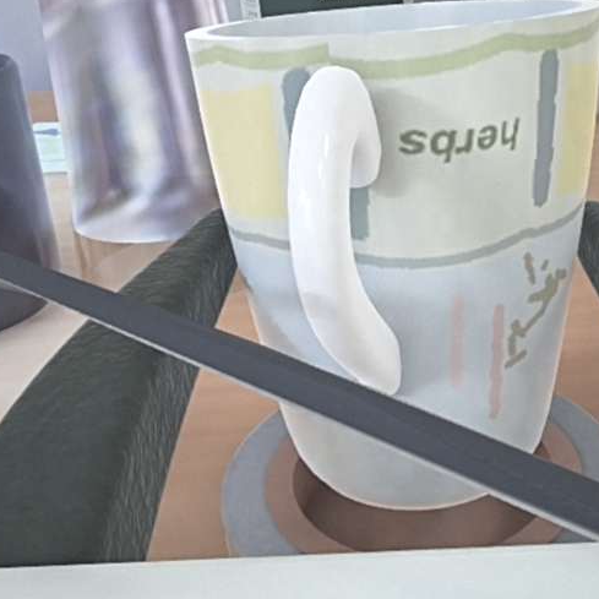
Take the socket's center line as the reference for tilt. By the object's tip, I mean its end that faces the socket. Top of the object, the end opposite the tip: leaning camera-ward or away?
Away
